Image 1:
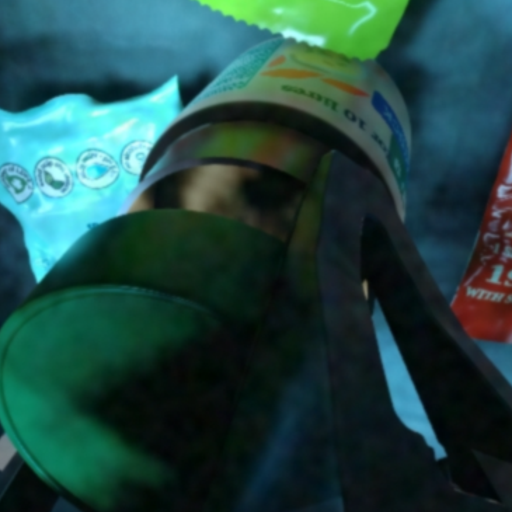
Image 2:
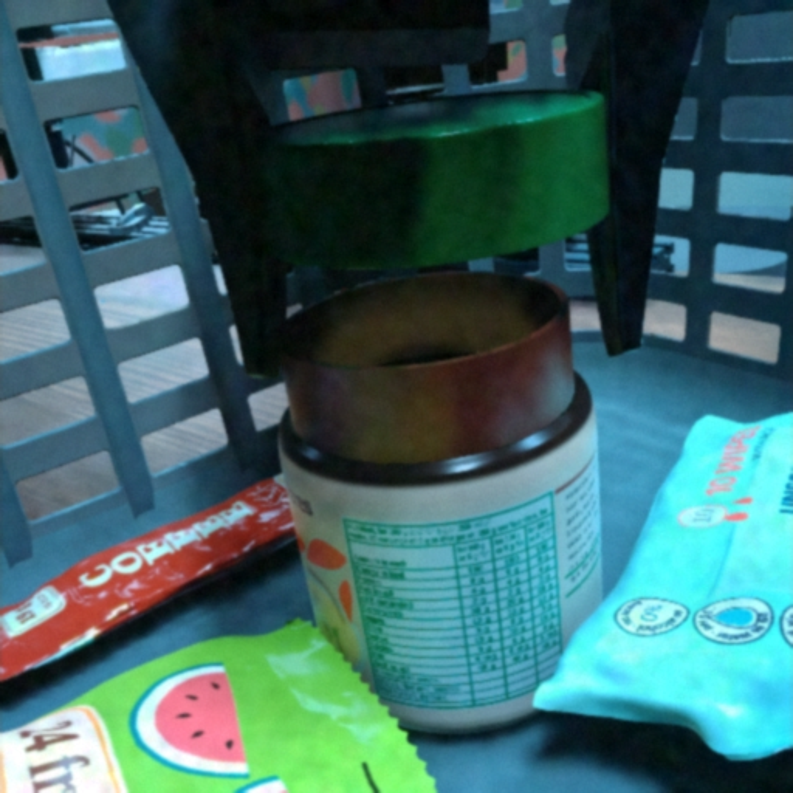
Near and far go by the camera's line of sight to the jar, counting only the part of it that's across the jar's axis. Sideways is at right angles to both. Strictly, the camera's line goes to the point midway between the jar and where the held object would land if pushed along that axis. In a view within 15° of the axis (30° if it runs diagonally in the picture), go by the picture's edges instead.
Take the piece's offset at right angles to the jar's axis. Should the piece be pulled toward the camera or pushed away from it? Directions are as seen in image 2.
pulled
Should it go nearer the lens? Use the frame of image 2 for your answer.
Yes
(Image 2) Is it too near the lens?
No
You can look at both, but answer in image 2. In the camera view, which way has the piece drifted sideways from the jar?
To the right
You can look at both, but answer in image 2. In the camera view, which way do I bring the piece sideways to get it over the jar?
To the left
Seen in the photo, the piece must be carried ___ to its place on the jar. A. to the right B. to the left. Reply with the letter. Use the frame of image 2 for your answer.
B
